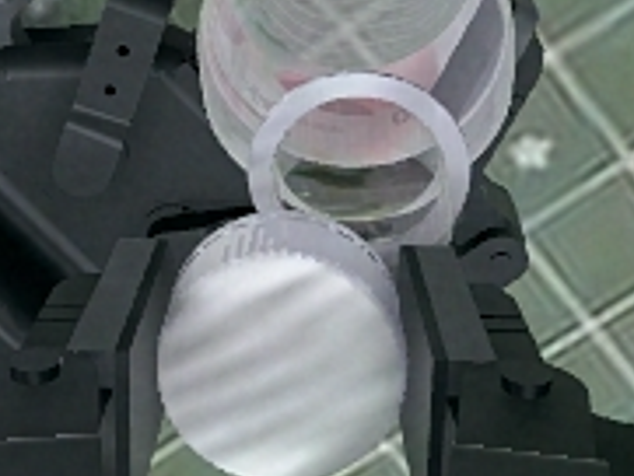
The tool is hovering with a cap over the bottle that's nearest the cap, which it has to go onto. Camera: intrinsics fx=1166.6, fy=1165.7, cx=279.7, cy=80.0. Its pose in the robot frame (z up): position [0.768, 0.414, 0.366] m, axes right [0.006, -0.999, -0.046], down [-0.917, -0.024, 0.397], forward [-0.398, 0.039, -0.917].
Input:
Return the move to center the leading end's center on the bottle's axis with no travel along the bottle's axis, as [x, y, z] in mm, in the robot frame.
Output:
[10.4, -10.1, 0.0]

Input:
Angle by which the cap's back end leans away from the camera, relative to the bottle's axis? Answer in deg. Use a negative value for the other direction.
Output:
-12

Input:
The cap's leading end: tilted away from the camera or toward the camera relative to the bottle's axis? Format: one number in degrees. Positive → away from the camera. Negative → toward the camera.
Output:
12

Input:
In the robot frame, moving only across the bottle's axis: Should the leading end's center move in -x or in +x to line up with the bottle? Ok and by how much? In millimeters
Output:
+x, 10 mm

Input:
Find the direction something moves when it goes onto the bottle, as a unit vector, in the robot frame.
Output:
[0.00, 0.00, -1.00]

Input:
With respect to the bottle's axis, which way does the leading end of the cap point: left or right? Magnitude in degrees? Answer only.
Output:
Left, 1°

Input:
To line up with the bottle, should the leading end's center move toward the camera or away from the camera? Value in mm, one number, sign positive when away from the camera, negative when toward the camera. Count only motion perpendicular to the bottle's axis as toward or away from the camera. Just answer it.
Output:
-10

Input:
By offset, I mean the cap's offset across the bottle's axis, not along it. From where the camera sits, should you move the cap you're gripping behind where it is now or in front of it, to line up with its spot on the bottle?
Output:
In front
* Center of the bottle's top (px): [358, 175]
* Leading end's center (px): [284, 320]
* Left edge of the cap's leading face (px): [169, 317]
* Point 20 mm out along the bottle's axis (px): [361, 246]
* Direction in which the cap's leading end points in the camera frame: [0.03, -0.20, 0.98]
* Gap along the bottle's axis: 23 mm
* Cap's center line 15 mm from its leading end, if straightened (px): [279, 391]
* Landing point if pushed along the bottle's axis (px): [290, 234]
